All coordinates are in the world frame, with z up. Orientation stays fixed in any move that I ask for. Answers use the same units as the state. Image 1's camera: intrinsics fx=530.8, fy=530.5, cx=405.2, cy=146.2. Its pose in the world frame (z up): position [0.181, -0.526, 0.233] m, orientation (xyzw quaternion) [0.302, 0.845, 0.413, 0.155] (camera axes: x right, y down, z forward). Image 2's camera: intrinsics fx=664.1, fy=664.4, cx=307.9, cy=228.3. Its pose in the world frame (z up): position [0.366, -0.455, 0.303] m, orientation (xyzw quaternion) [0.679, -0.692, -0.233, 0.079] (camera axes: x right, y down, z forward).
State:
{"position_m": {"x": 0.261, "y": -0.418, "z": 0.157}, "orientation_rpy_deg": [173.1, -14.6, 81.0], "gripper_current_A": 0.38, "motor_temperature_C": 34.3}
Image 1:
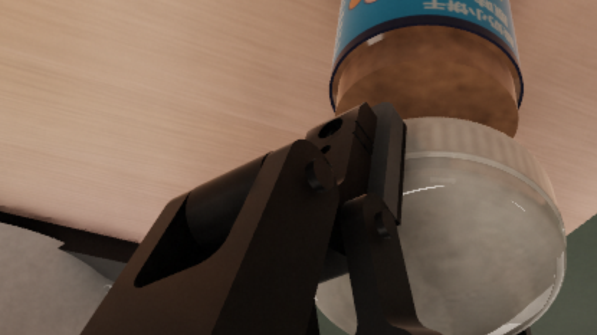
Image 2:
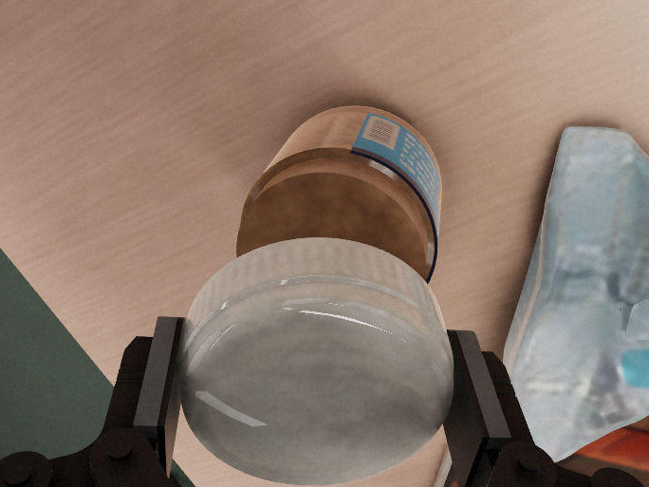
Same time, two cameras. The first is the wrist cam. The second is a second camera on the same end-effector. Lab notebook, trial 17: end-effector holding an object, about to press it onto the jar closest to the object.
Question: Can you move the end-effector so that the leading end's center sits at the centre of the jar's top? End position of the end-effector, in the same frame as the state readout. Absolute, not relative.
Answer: {"x": 0.265, "y": -0.415, "z": 0.119}
